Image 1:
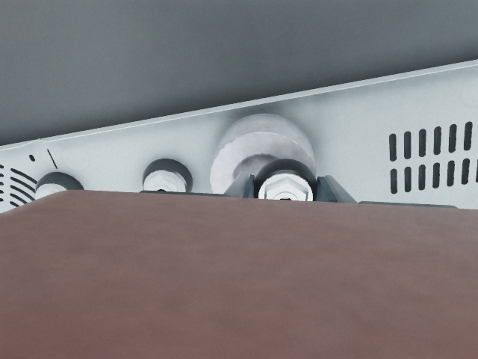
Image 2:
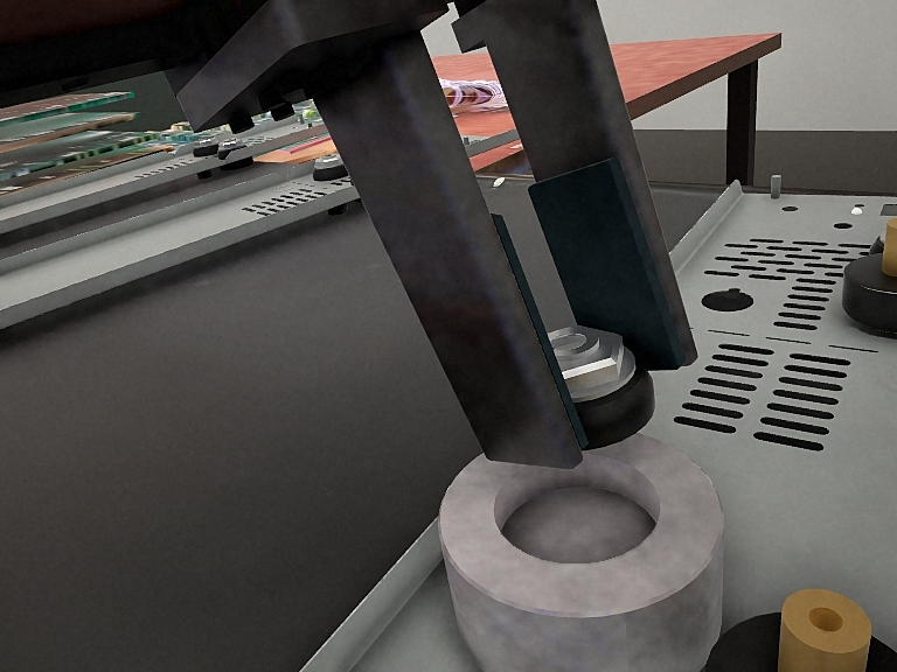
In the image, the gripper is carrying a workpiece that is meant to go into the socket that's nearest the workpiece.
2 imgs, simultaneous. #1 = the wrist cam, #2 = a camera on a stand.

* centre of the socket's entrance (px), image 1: (262, 182)
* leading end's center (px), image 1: (285, 187)
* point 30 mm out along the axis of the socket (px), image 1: (260, 216)
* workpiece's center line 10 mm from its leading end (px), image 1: (285, 198)
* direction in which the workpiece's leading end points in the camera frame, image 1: [0.10, -0.45, 0.89]
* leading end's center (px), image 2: (578, 407)
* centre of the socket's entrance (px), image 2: (575, 503)
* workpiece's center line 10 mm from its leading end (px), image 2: (572, 364)
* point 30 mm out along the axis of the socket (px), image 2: (562, 371)
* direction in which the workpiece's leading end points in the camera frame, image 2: [0.21, 0.89, 0.41]
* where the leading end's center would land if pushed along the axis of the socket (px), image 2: (583, 465)
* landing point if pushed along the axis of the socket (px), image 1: (284, 173)

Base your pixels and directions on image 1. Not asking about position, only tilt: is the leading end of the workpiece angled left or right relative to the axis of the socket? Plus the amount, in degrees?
1 degree right

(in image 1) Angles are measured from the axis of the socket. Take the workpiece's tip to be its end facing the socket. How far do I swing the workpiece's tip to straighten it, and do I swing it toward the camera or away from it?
3°, toward the camera

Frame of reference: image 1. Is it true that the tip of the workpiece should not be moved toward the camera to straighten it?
No

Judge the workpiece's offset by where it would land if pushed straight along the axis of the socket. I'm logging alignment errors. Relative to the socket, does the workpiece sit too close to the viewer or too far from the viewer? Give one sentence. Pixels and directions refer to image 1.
It sits too close to the viewer.

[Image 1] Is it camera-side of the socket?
Yes.

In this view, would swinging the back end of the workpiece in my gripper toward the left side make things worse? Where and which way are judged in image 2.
Yes

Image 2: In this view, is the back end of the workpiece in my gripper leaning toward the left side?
Yes
